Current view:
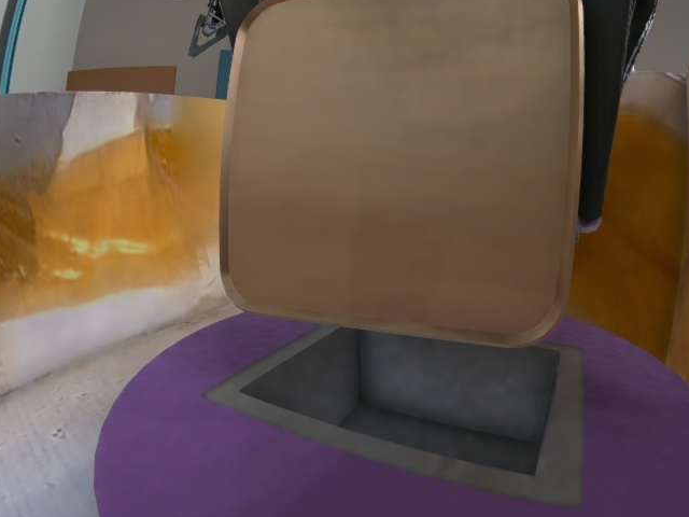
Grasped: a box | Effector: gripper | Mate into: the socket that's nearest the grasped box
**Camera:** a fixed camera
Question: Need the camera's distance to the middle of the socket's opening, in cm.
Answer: 6.8 cm
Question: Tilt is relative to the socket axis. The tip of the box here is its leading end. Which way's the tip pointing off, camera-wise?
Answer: Toward the camera.
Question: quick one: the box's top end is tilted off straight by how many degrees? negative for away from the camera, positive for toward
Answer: -4°
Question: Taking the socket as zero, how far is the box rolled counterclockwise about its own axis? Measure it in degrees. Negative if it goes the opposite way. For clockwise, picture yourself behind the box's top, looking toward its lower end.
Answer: +6
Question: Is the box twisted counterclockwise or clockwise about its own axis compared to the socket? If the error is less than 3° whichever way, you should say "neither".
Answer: Counterclockwise
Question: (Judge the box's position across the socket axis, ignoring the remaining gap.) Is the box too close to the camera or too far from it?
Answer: Too far
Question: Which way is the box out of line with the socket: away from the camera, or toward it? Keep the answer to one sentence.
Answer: It is out of line away from the camera.
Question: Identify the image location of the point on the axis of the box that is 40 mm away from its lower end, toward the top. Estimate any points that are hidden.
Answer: (424, 63)
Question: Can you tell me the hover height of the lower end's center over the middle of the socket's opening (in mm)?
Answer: 12.2 mm
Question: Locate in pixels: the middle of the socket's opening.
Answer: (419, 370)
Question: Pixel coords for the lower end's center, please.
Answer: (410, 301)
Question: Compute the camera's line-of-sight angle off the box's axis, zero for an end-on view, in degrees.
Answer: 78°
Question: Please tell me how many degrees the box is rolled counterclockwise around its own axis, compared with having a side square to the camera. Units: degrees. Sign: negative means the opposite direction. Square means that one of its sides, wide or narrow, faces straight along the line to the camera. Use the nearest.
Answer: -16
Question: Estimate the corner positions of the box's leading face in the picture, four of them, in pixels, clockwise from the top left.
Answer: (229, 315), (348, 274), (535, 293), (543, 357)
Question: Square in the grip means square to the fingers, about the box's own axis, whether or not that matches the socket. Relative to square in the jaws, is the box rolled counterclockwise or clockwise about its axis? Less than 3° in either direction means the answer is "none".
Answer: Counterclockwise
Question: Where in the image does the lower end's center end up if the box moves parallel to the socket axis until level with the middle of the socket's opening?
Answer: (408, 367)
